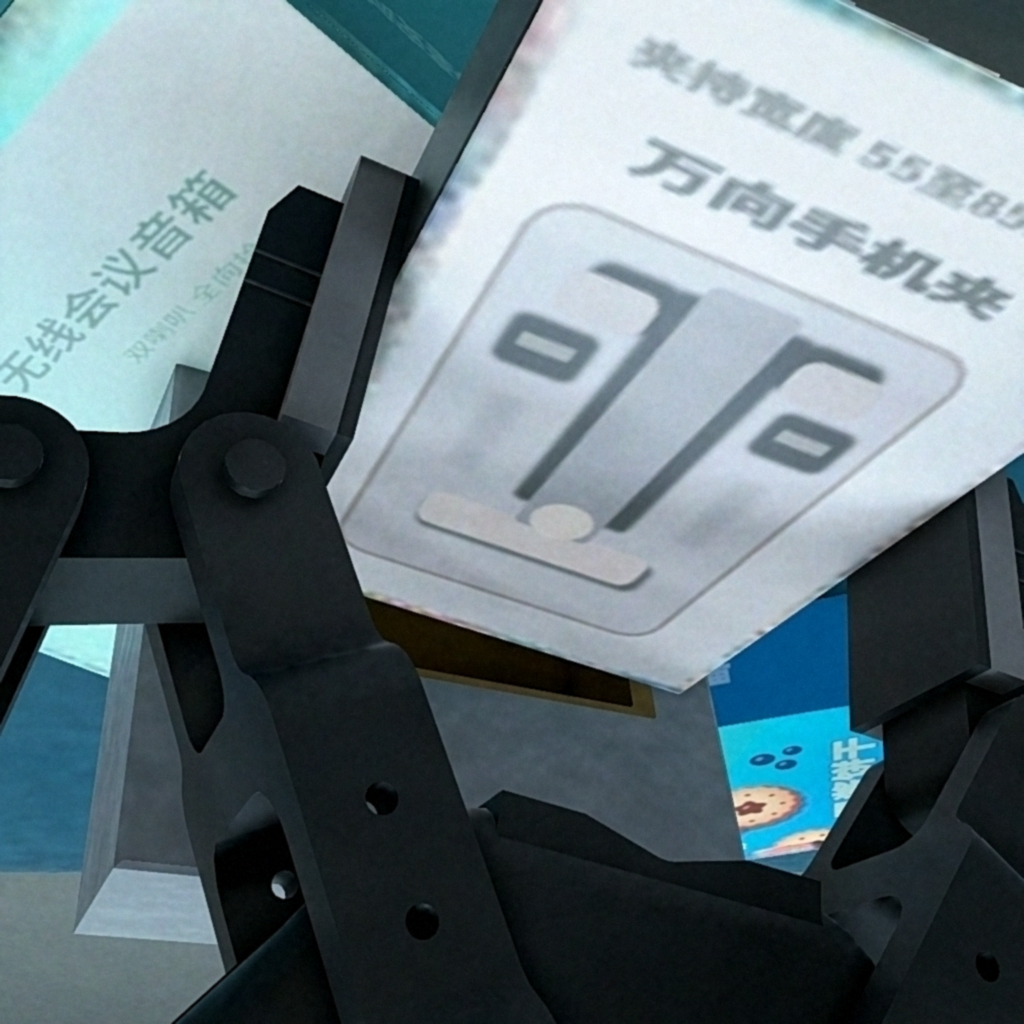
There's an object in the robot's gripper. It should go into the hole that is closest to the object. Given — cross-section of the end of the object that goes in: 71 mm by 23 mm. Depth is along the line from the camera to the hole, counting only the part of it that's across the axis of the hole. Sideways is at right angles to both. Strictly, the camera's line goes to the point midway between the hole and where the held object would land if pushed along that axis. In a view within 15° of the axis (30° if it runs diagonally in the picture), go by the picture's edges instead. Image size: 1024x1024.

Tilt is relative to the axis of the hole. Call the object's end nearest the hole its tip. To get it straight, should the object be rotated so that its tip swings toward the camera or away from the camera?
Toward the camera

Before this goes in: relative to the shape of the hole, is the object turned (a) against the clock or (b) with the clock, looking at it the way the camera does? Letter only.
b

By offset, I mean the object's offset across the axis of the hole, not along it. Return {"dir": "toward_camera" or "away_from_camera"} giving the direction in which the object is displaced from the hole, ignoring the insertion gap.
{"dir": "toward_camera"}

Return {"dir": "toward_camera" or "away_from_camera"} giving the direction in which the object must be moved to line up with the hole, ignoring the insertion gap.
{"dir": "away_from_camera"}

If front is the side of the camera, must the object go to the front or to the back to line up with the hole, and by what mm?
To the back, 5.4 mm.
